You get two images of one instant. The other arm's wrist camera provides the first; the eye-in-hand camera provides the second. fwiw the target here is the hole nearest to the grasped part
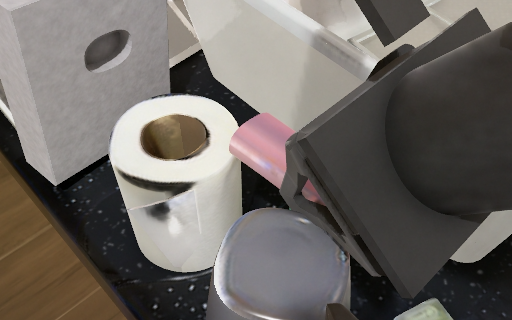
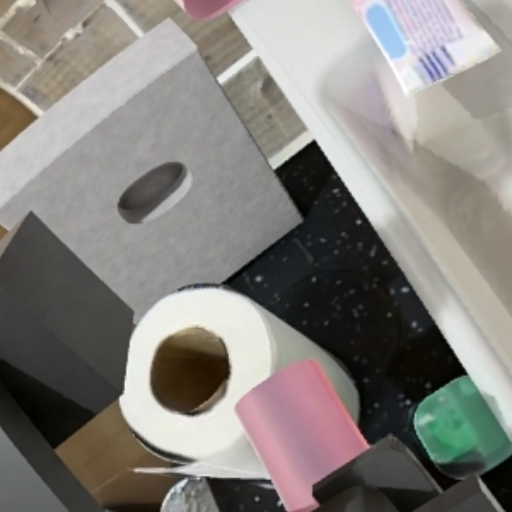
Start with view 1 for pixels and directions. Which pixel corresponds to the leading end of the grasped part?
[250, 133]

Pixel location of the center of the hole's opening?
[109, 51]

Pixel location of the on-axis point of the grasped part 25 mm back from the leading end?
[282, 156]

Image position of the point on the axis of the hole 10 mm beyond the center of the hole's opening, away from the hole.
[118, 57]

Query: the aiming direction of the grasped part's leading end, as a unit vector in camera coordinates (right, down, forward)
[-0.72, -0.53, 0.45]

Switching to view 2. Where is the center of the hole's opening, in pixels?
[155, 193]

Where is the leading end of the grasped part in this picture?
[277, 389]

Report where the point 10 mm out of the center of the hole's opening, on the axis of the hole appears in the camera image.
[162, 205]

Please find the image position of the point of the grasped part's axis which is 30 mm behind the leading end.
[317, 459]

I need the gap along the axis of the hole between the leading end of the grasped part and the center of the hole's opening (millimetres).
124.4 mm

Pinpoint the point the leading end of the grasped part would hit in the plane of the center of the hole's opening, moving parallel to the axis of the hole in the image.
[151, 186]

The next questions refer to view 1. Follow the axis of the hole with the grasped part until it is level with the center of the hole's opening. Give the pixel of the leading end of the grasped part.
[109, 44]

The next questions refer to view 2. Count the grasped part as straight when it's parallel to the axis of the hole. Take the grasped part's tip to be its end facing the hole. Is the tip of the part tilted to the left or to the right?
The tip is tilted to the right.

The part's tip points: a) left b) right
b

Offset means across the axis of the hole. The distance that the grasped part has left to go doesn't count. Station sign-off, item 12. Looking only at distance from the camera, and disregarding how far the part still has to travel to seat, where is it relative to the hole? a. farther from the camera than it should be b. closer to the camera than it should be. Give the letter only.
b
